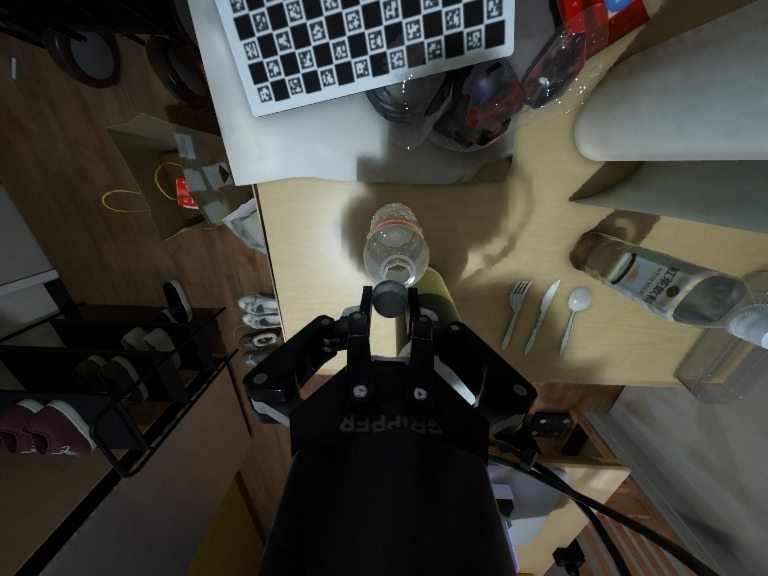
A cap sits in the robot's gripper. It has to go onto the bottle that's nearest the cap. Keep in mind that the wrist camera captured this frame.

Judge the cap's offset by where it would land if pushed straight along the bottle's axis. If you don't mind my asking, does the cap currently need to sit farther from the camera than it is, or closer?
closer
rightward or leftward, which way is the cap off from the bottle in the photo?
leftward
